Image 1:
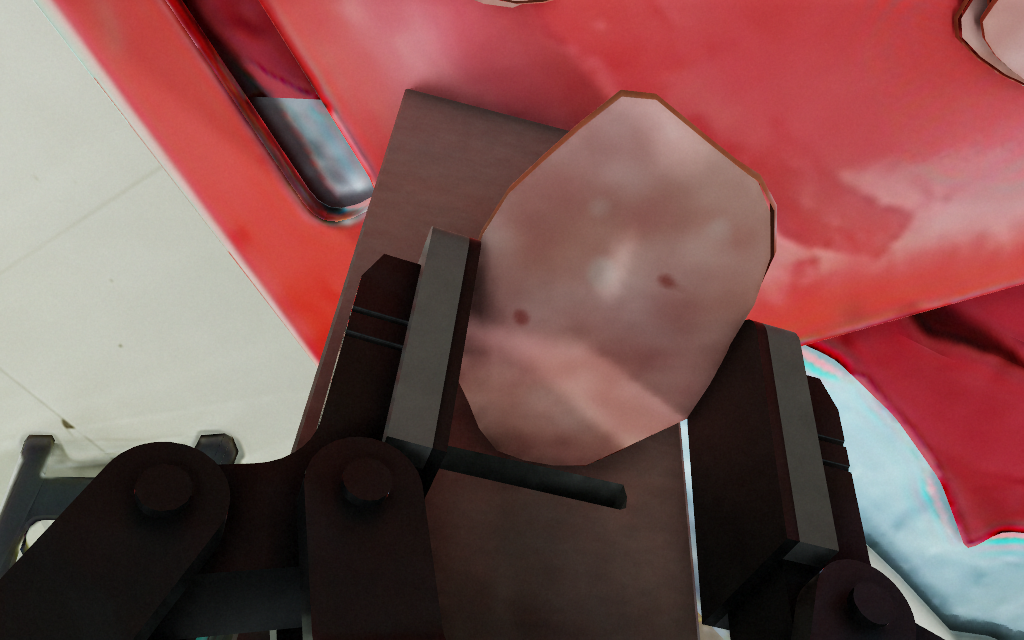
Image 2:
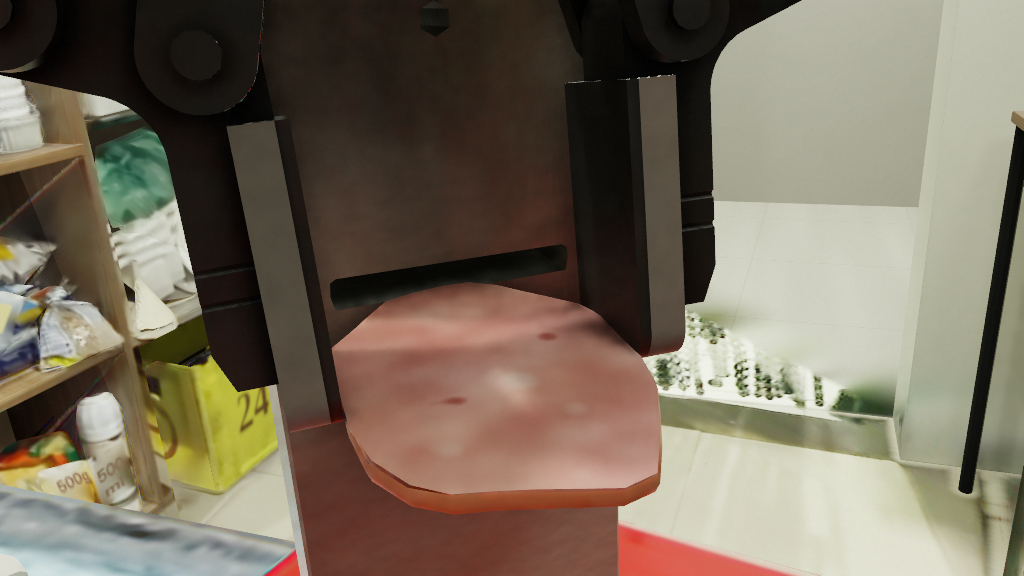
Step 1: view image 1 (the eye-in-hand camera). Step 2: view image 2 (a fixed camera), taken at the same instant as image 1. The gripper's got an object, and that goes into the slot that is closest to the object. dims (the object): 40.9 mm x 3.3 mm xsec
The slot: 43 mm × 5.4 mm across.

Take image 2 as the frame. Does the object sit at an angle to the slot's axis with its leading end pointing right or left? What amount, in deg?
right, 0.2°

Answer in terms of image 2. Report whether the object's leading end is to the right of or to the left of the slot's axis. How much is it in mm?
left, 6.1 mm

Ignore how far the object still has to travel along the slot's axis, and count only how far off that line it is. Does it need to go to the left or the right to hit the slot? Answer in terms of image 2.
right

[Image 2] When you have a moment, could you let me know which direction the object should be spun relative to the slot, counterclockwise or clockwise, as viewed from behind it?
Clockwise

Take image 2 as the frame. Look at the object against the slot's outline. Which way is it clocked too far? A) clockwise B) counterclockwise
B

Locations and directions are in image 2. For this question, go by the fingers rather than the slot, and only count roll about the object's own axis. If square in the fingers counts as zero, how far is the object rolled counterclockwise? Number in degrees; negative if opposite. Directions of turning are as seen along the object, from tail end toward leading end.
1.6

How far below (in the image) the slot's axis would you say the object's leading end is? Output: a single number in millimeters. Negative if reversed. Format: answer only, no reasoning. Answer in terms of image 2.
2.3

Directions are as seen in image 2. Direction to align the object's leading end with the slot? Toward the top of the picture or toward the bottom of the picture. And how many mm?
up, 2.3 mm

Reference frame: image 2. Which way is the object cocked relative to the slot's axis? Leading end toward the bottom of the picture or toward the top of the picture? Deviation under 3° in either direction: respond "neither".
neither

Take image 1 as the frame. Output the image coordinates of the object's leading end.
[539, 460]

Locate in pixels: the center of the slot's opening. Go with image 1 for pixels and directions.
[497, 469]

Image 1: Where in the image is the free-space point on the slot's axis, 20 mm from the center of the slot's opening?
[530, 380]

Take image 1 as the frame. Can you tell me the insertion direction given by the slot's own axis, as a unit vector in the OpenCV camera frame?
[-0.25, 0.74, 0.62]

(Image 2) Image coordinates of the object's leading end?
[424, 295]

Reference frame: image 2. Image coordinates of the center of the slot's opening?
[454, 274]

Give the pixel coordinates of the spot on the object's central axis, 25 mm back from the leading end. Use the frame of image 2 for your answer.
[470, 353]

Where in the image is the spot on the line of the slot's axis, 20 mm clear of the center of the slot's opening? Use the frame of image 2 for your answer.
[494, 312]

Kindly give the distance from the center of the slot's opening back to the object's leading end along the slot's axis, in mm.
2.1 mm

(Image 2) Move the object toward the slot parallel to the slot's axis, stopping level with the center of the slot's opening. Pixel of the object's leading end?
[421, 291]

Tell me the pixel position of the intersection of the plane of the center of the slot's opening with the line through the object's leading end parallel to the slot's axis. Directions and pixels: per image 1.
[535, 468]
